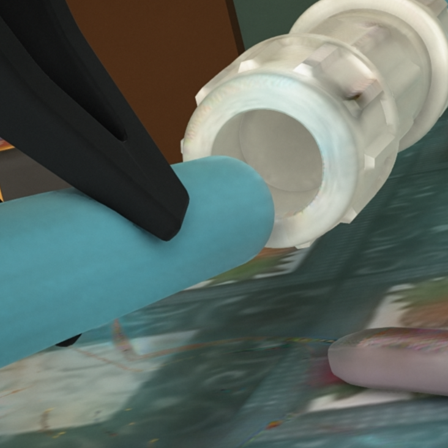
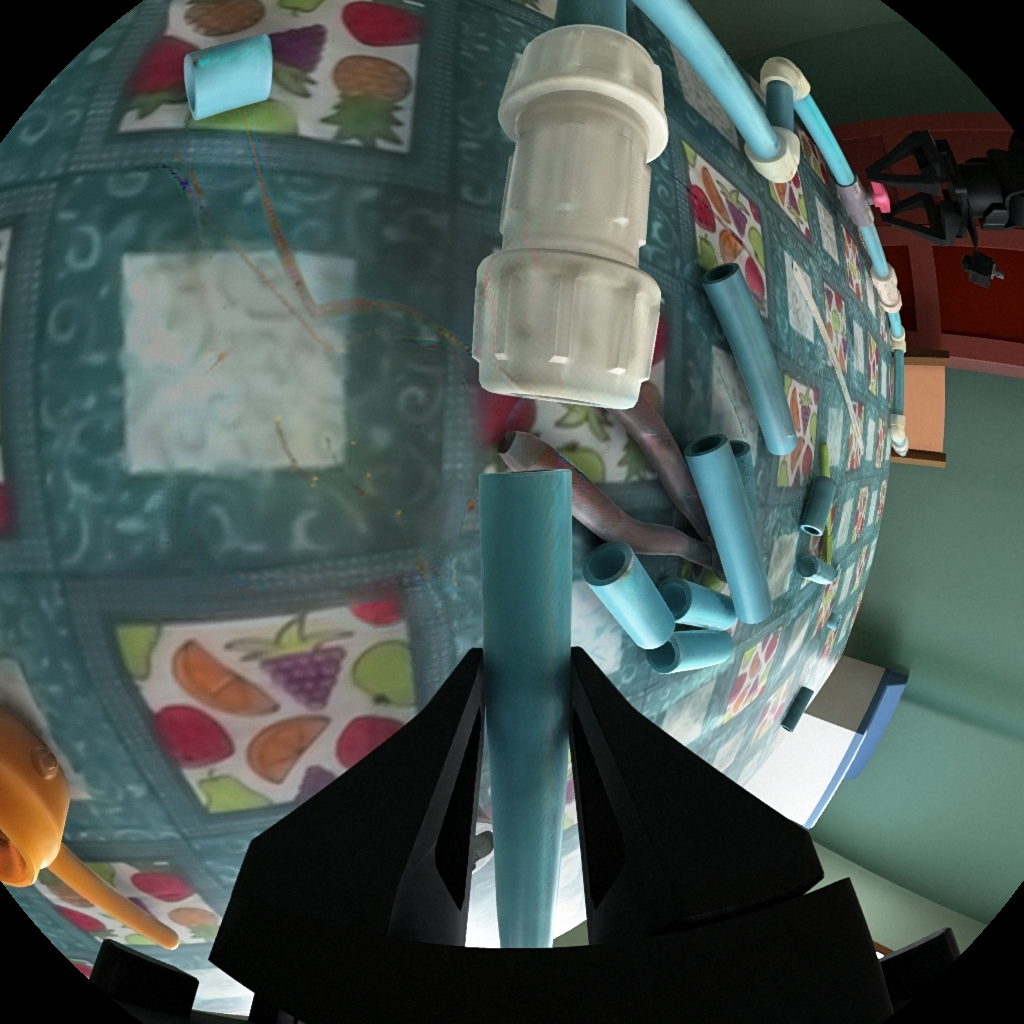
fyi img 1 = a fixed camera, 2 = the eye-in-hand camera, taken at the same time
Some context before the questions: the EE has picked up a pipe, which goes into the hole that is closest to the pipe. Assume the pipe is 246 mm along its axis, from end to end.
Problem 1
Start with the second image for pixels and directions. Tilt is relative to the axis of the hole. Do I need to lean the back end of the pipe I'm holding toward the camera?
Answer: No.
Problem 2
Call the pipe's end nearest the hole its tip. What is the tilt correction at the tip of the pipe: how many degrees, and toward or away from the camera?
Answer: 8° toward the camera
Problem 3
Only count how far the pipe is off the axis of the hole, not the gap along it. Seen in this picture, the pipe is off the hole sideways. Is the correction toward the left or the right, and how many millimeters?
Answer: Toward the right, 5.4 mm
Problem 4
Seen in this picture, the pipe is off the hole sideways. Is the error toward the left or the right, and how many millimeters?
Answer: Toward the left, 5.4 mm
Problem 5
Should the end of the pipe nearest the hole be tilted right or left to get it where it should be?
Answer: right
